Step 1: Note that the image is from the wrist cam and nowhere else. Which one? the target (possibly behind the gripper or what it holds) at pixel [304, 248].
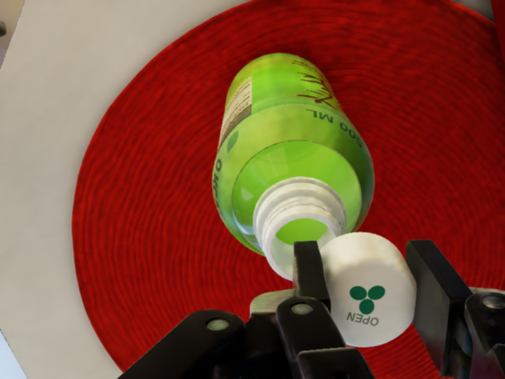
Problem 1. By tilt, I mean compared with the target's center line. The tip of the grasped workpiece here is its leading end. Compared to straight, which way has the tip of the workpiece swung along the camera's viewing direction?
Away from the camera
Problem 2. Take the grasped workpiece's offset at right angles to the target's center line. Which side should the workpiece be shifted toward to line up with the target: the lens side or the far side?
the lens side
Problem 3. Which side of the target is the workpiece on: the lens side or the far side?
the far side
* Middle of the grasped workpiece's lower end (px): (356, 275)
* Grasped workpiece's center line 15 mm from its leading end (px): (365, 299)
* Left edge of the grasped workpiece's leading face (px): (309, 286)
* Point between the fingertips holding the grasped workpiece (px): (360, 271)
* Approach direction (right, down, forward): [0.00, -0.36, 0.93]
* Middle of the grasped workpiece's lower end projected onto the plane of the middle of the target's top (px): (354, 266)
